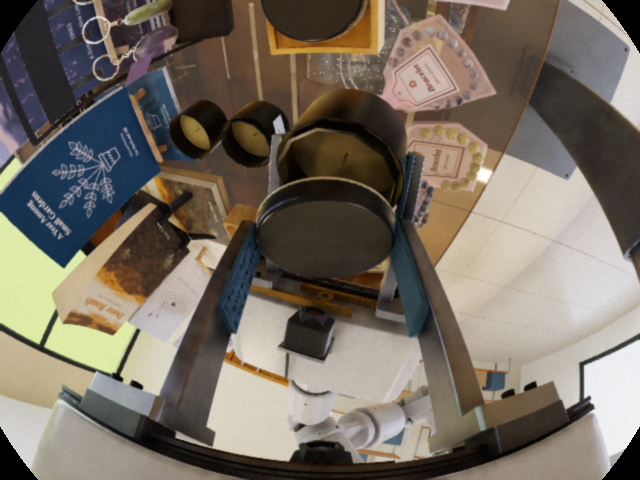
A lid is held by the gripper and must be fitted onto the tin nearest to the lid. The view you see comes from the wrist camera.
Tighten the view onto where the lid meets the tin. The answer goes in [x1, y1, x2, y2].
[250, 30, 490, 270]
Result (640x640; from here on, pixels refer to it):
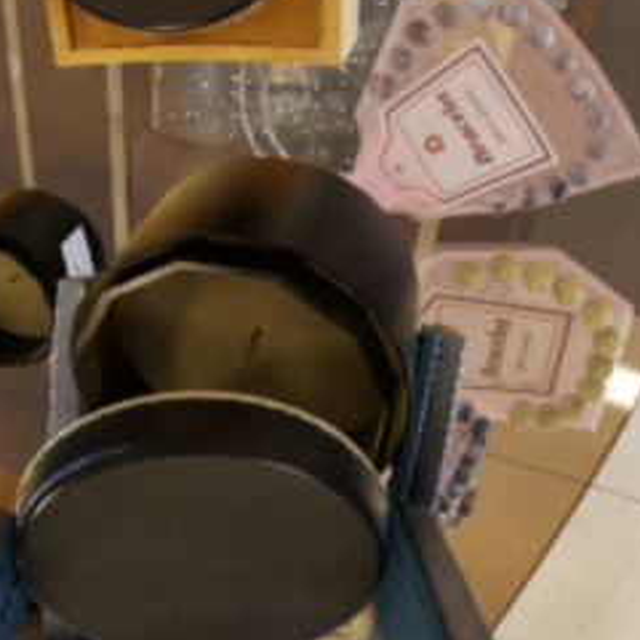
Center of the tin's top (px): [224, 411]
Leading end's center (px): [202, 532]
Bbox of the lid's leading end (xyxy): [18, 390, 386, 625]
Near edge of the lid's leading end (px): [255, 395]
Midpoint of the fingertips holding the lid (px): [202, 549]
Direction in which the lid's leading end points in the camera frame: [0.03, -0.81, 0.58]
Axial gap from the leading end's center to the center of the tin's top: 13.9 mm
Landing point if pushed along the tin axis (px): [221, 479]
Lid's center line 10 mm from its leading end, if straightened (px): [186, 575]
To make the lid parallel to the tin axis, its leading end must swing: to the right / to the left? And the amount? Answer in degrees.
Right, 14.9 degrees
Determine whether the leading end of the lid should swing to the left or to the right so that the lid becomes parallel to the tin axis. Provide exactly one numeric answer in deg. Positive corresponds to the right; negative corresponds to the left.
14.9
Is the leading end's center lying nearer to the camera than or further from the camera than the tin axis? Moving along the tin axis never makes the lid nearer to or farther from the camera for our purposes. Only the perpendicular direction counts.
Further
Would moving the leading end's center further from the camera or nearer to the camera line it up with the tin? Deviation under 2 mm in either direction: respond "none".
Nearer
